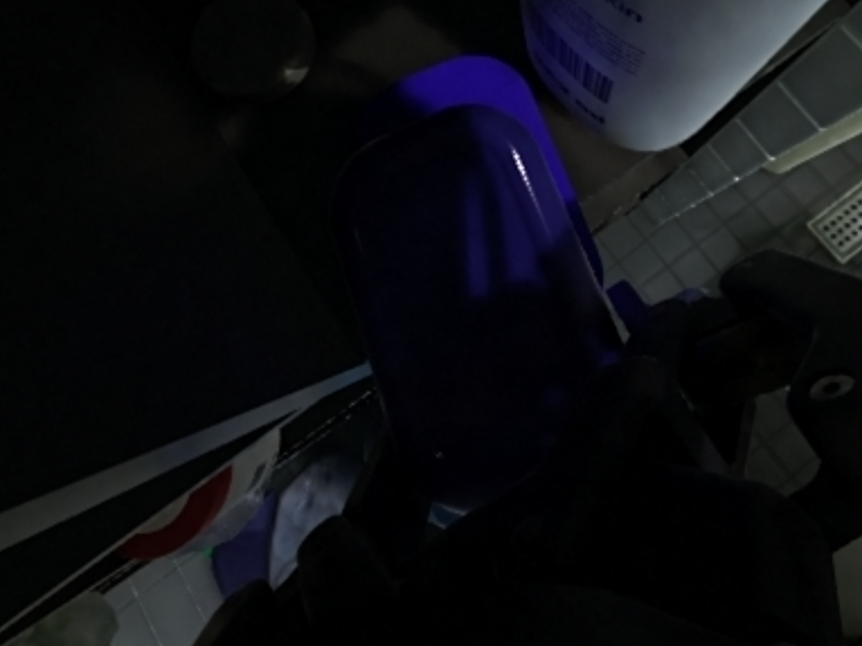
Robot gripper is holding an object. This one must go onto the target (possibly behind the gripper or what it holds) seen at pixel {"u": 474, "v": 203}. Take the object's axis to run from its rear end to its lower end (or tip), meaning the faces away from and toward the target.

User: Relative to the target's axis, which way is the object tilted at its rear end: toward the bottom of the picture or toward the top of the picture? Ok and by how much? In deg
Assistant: Up, 1 deg
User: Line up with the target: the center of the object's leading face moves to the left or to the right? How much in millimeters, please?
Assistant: Left, 3.7 mm
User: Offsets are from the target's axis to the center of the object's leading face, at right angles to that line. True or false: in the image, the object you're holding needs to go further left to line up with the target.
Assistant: True
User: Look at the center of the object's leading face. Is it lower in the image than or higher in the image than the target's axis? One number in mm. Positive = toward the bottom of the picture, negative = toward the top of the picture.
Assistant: 31.8
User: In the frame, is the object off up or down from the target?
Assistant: down
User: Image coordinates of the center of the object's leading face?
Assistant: [470, 294]
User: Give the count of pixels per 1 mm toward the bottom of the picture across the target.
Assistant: 2.7
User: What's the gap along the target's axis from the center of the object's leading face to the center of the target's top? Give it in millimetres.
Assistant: Unclear when looking along the axis: roughly 30 to 51 mm. A side view would settle it.
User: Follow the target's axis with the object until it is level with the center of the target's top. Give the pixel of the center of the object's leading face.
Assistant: [484, 293]
